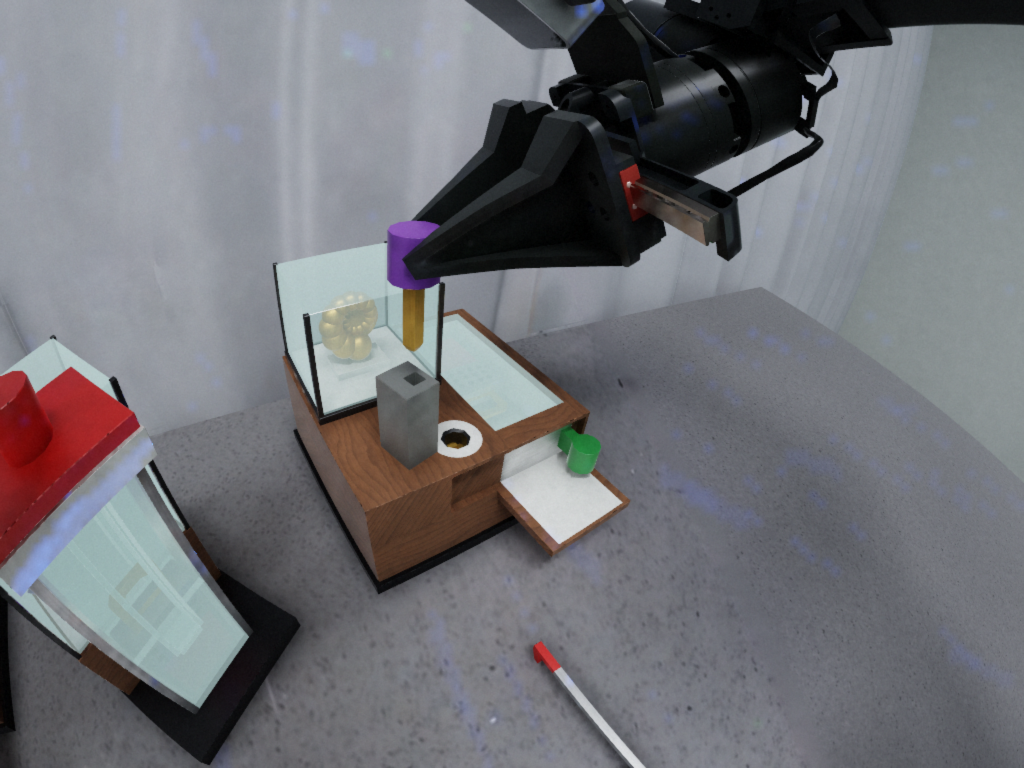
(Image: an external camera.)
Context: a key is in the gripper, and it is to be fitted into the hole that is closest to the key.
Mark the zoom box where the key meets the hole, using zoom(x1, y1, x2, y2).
zoom(360, 260, 490, 390)
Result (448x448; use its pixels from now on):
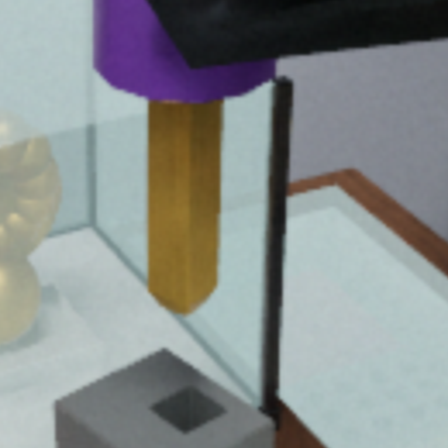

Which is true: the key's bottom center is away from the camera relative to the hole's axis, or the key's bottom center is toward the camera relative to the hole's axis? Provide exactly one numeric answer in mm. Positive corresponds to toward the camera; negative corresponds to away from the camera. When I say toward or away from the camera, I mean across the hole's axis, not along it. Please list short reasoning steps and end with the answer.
Bottom at [182, 305], hole at [187, 409]
Gap along the axis ≈ 17.0 mm
Pushed straight in, it lands at [182, 408]
Its miss has a component of 0.8 px away from the camera
Scale that way ≈ 4.31 px/mm
Offset = 0.8 / 4.31 = 0.2 mm
Answer: -0.2

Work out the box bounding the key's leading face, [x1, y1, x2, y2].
[152, 289, 212, 322]

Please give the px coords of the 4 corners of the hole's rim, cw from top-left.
[146, 407], [190, 385], [229, 411], [184, 434]

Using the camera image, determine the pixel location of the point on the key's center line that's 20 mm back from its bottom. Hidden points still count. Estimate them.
[184, 172]

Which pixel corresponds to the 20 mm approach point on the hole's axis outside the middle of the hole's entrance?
[188, 287]

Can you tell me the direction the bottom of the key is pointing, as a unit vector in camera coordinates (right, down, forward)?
[-0.12, 0.79, 0.59]

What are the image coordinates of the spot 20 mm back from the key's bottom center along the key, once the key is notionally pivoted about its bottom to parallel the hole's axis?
[184, 172]
